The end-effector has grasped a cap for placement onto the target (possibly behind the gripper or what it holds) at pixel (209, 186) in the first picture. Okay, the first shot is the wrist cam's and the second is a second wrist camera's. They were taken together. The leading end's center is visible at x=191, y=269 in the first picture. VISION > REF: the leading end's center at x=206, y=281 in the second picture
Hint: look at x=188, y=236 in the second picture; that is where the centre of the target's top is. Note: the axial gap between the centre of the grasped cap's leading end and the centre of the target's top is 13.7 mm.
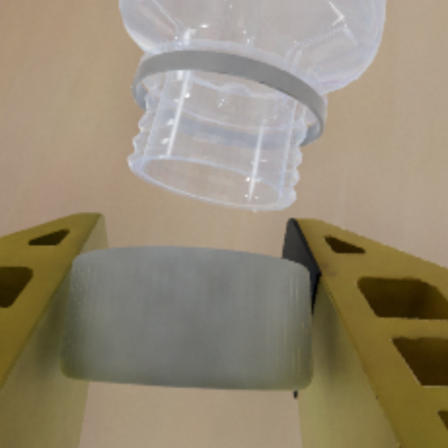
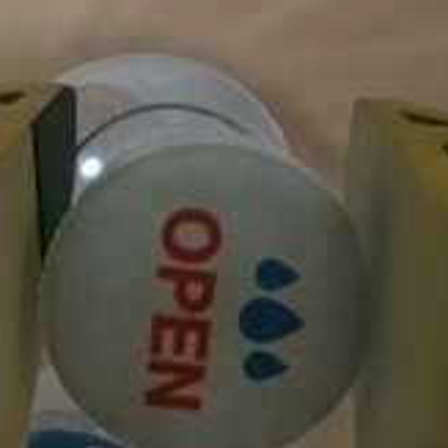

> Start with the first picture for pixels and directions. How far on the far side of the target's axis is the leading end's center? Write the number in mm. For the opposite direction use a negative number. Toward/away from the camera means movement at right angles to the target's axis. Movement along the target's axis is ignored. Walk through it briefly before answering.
The first picture: leading end at x=191, y=269, target at x=209, y=186
The second picture: leading end at x=206, y=281, target at x=188, y=236
Let g be the gap along the axis, d the offset away from the first picture's camera, and s the offset to the right in the first picture
s ≈ 0.1 mm
In the first picture it looks 12.5 mm out along the axis: 0.97 g + 0.22 d = 12.5
In the second picture it looks 3.2 mm across the axis (down is positive): -0.87 d + 0.49 s = 3.2
Solving: g = 13.7 mm, d = -3.6 mm
Final answer: -3.6

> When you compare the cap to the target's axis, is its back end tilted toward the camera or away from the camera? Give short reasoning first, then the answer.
If it were straight, the cap would be seen about 86° from end-on
It's seen about 81° from end-on
Its back end leans 86 - 81 = 5° toward the camera, so its leading end points away from the camera
Final answer: Toward

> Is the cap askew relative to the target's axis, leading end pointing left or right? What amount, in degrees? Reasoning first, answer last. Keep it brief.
Leading end at x=191, y=269
10 mm back along its center line: x=187, y=344
If it were straight, that would be at x=174, y=342
The difference has a component of 12.6 px right
At about 7.09 px/mm, that's 12.6 / 7.09 = 1.8 mm
Its back end leans asin(1.8 / 10) = 10° that way, so its leading end points left
Final answer: Left, 10°

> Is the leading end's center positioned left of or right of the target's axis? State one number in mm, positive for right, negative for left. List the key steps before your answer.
Leading end at x=191, y=269, target at x=209, y=186
Gap along the axis ≈ 13.7 mm
Pushed straight on, it lands at x=210, y=181
Its miss has a component of 0.4 px right
Scale that way ≈ 6.1 px/mm
Offset = 0.4 / 6.1 = 0.1 mm
Final answer: 0.1

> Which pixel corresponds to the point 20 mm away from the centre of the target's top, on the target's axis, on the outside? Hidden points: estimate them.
x=180, y=314

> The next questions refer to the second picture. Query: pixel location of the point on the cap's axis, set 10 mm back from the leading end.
x=207, y=303

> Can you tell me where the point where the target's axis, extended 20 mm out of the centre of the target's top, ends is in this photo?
x=221, y=258

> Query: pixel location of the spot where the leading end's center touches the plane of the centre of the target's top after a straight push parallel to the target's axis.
x=184, y=263

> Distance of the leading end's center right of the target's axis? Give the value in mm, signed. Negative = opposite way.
-0.4

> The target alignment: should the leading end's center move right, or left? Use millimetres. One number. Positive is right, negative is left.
0.4
